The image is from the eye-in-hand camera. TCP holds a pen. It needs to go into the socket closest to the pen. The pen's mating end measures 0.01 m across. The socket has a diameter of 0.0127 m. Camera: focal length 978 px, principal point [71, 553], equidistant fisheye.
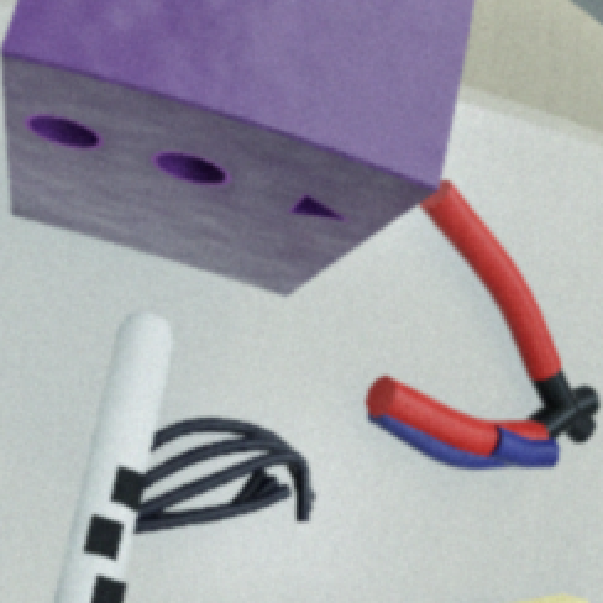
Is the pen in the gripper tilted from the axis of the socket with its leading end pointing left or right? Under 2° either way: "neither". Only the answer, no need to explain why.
Left

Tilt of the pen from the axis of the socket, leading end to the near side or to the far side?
Far side

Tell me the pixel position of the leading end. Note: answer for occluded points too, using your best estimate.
[147, 324]

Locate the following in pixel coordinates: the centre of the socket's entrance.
[191, 168]

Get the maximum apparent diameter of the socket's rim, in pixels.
72

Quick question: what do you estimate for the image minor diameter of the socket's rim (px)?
24

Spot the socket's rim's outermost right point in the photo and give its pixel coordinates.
[226, 178]

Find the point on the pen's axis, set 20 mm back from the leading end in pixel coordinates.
[124, 427]

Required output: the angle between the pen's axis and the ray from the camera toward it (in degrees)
61

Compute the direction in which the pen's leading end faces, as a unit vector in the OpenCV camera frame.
[0.22, -0.94, 0.26]

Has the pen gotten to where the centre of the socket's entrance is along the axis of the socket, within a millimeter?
No

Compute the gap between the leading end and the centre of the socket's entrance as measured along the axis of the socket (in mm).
29.1

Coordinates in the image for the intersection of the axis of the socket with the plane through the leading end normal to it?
[148, 321]

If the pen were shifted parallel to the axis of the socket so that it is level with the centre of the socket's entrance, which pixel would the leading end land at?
[189, 173]
